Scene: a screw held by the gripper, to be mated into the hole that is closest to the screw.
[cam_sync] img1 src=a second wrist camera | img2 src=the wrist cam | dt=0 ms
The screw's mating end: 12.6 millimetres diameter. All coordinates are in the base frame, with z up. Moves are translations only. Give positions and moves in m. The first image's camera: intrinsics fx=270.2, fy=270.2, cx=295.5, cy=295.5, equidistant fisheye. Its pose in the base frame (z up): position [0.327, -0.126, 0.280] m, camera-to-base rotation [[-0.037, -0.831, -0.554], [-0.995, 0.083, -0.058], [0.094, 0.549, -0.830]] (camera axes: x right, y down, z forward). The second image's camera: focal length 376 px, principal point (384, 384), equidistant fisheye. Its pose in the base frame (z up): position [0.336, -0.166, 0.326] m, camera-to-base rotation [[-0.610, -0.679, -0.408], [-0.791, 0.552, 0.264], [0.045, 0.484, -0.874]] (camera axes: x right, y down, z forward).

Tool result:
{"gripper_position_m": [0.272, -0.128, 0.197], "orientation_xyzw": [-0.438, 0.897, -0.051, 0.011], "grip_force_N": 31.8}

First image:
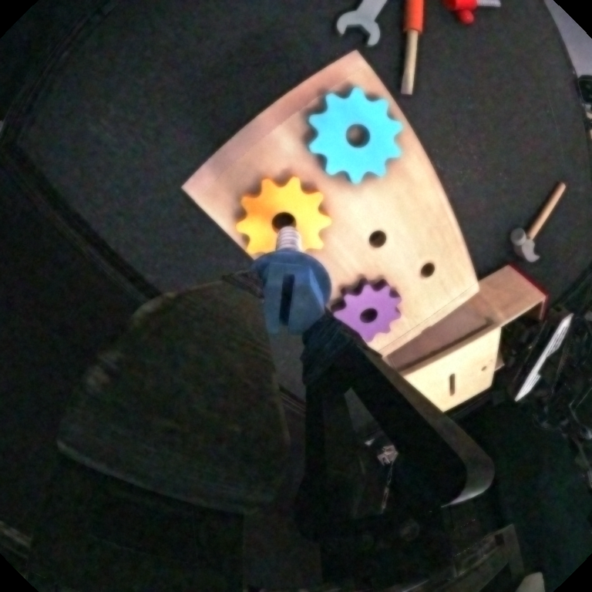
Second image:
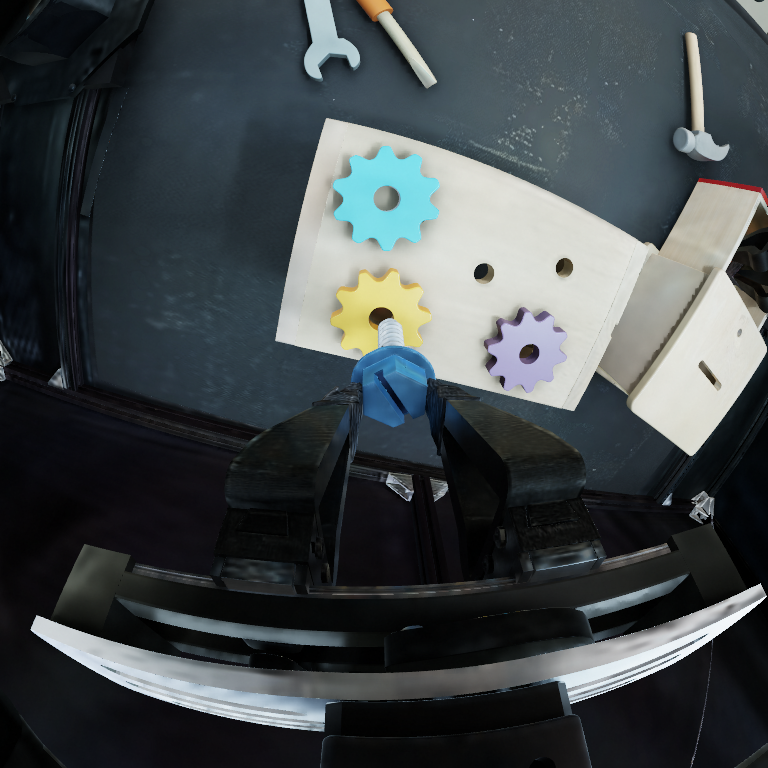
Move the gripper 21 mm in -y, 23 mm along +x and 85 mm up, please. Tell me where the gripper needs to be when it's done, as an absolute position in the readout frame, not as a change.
[0.295, -0.149, 0.282]
